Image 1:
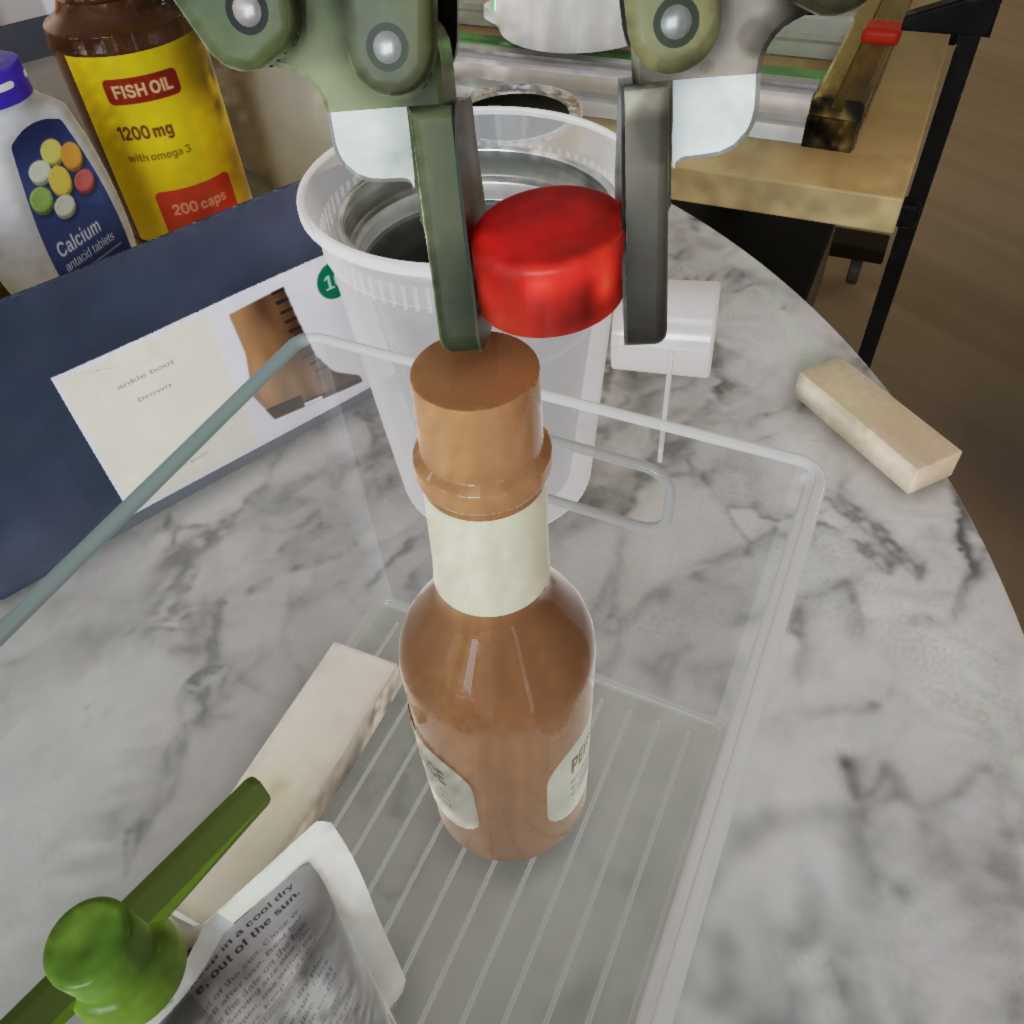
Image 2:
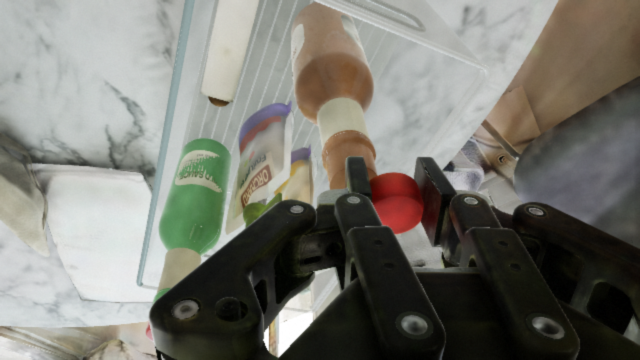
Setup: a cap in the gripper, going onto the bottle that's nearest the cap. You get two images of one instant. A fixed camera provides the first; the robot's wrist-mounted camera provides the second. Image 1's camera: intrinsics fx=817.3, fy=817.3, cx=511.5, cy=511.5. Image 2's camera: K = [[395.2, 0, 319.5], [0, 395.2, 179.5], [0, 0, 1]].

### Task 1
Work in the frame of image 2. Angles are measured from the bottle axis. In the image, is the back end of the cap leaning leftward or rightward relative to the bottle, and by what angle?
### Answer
Leftward, 4.0°
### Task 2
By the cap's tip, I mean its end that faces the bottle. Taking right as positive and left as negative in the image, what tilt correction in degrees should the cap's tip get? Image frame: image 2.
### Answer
-4.0°
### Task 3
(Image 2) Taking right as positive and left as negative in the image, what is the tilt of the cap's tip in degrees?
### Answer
4.0°
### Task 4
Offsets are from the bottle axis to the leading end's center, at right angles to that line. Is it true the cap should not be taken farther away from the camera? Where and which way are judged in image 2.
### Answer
No
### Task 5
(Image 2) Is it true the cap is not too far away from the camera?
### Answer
Yes
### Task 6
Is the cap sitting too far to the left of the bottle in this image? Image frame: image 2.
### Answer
No
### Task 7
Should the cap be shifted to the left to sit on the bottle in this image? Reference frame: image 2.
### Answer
Yes
